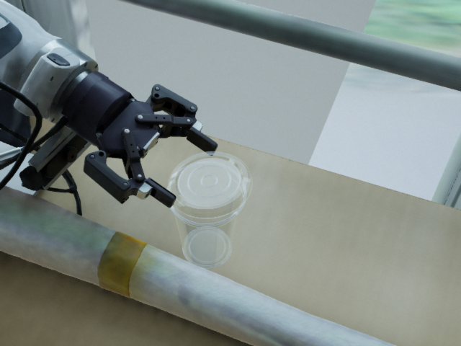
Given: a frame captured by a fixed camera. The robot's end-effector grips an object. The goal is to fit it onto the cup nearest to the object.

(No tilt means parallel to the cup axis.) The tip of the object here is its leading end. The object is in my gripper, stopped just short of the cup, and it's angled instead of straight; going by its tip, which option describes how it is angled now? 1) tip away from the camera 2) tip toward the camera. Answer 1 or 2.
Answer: 2

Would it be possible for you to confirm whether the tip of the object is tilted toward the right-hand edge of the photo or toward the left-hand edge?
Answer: It is tilted toward the right-hand edge.

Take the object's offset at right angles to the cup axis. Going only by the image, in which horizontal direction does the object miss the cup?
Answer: Rightward

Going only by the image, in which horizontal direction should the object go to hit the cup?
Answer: Leftward

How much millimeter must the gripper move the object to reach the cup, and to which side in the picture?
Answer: 4 mm to the left
